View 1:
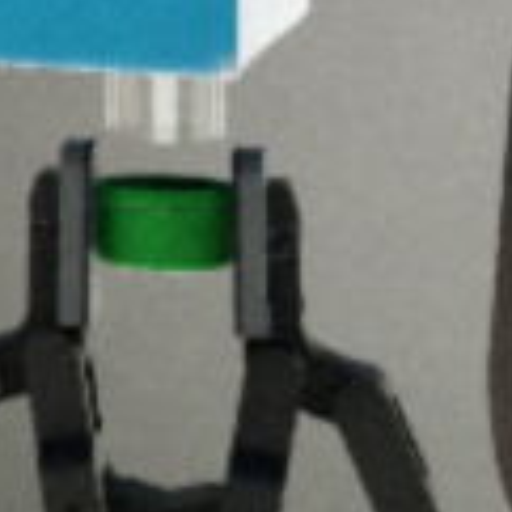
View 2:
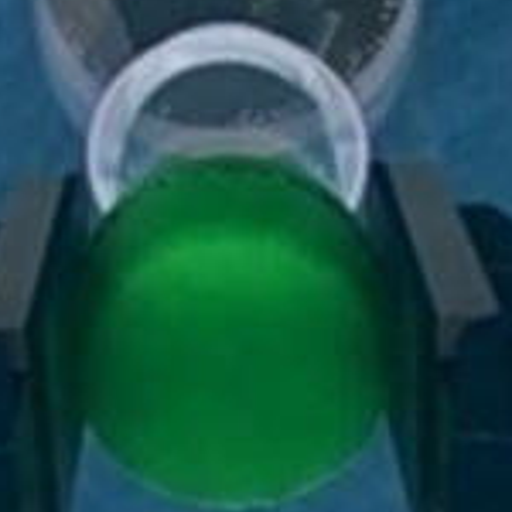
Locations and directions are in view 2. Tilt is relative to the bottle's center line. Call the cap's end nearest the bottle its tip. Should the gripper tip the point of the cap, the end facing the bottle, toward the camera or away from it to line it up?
Toward the camera
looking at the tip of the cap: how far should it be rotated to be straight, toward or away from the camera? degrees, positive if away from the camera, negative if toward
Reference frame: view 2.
-4°
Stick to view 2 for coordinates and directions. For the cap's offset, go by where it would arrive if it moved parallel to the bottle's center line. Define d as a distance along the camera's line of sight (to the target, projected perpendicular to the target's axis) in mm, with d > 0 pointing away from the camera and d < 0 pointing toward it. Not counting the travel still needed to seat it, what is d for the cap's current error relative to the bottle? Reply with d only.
2
